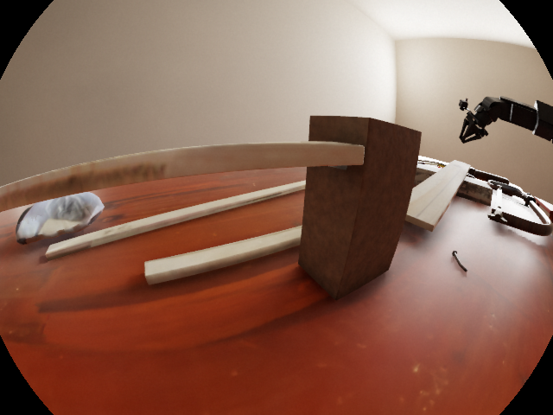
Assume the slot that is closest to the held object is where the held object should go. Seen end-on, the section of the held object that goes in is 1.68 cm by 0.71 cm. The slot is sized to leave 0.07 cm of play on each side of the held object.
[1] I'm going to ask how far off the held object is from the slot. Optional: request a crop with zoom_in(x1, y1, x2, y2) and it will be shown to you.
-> zoom_in(190, 30, 410, 250)
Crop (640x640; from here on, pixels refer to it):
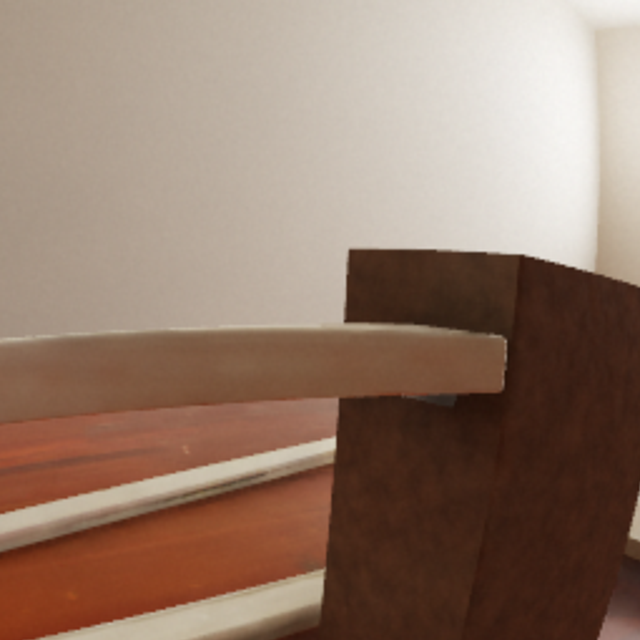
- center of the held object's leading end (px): [458, 356]
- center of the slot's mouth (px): [408, 368]
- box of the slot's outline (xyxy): [364, 330, 460, 406]
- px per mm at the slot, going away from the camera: 5.1
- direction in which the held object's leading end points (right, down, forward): [0.91, -0.13, 0.40]
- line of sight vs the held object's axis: 46°
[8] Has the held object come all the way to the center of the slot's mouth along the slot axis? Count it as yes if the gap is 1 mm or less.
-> yes
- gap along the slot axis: 0 mm
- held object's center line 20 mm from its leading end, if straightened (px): [322, 355]
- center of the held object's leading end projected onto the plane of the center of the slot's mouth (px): [459, 356]
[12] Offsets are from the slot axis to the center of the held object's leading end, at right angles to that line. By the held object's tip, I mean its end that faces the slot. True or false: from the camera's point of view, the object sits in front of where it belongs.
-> True
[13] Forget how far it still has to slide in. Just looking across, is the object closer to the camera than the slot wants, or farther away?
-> closer
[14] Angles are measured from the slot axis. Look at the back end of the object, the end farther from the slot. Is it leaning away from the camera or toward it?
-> Away
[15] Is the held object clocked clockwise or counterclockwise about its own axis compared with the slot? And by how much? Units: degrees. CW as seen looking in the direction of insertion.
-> counterclockwise, 2°
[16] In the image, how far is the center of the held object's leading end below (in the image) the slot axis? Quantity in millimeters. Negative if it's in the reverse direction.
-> -2
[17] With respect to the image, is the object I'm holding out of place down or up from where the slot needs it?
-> up
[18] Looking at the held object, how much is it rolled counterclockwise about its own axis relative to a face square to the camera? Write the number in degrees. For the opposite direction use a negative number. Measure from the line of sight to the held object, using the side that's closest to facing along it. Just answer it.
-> -6
